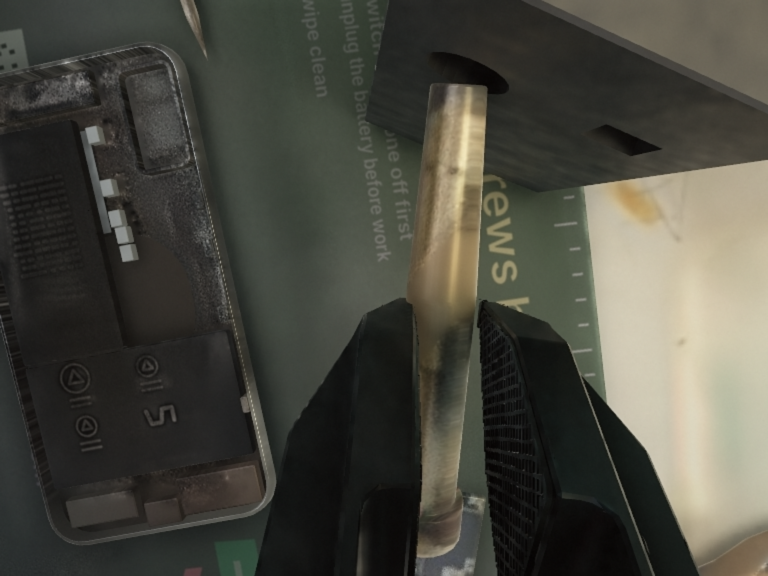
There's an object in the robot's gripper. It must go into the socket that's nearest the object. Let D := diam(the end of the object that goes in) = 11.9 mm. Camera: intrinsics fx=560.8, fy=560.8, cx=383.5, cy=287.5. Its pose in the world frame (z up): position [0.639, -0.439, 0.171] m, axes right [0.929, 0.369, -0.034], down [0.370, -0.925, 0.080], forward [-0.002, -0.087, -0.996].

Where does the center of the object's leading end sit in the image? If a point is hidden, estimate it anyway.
(459, 84)
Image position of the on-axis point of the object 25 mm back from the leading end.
(446, 238)
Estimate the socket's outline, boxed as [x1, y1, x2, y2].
[425, 51, 508, 94]
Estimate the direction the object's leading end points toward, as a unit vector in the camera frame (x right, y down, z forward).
[0.05, -0.95, -0.32]
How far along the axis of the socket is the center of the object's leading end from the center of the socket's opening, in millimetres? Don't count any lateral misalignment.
2.0 mm
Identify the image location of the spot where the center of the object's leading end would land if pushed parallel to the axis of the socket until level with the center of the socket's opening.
(463, 72)
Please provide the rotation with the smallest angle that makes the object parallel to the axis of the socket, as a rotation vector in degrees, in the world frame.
[-14, 0, -18]
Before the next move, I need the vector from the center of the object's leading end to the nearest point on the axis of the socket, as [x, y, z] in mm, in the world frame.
[0.6, 0.0, -0.1]
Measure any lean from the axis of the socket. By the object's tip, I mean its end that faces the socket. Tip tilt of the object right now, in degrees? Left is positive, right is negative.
+18°
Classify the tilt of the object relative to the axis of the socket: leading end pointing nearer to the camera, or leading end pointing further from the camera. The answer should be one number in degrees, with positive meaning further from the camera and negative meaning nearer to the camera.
-15
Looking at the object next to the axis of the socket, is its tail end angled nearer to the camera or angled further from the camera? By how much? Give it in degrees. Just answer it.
further, 15°
